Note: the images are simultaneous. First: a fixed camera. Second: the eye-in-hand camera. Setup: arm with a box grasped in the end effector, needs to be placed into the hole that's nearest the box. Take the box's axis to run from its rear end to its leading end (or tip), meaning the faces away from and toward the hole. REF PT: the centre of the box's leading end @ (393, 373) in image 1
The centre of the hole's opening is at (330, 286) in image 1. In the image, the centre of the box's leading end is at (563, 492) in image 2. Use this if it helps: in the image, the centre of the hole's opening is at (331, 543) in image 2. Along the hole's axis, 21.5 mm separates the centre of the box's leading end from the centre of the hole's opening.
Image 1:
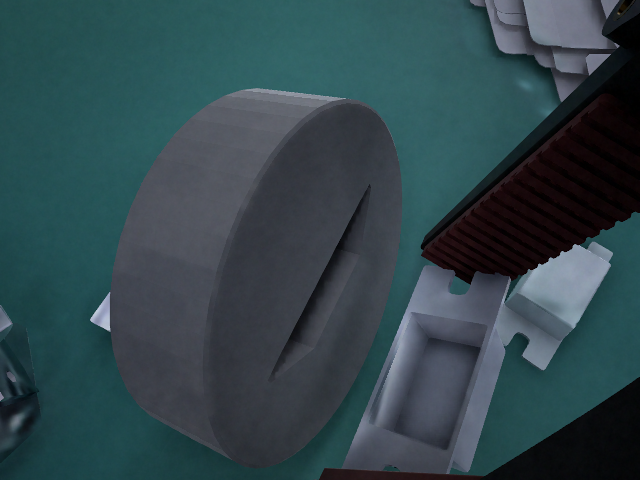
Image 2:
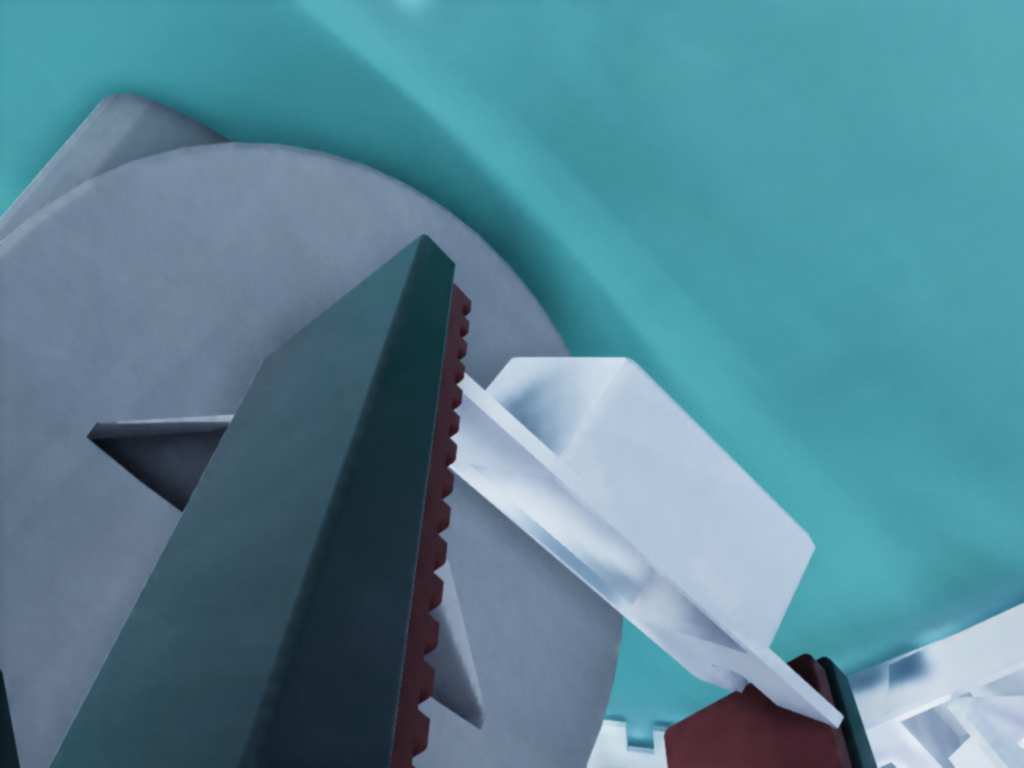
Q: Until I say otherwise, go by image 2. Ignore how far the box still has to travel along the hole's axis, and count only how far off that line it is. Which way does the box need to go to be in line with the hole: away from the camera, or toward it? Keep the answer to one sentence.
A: It needs to go toward the camera.

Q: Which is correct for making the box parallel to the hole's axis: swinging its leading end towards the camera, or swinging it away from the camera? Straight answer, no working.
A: towards

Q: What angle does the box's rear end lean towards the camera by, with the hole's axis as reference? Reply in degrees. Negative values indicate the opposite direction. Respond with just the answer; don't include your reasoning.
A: 8.9

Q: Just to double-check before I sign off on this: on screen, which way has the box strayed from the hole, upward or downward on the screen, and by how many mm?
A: Upward, 1.7 mm

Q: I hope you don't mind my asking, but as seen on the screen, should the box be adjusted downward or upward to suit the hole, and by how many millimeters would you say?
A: Downward, 1.7 mm

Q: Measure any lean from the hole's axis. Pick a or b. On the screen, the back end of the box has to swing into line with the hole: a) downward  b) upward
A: b
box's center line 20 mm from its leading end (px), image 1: (465, 394)
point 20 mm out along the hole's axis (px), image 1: (398, 307)
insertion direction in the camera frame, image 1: [-0.86, -0.23, 0.46]
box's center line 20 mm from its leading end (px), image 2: (673, 502)
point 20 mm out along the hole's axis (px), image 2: (429, 528)
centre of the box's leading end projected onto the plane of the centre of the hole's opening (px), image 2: (453, 510)
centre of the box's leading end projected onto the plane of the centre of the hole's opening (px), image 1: (324, 347)
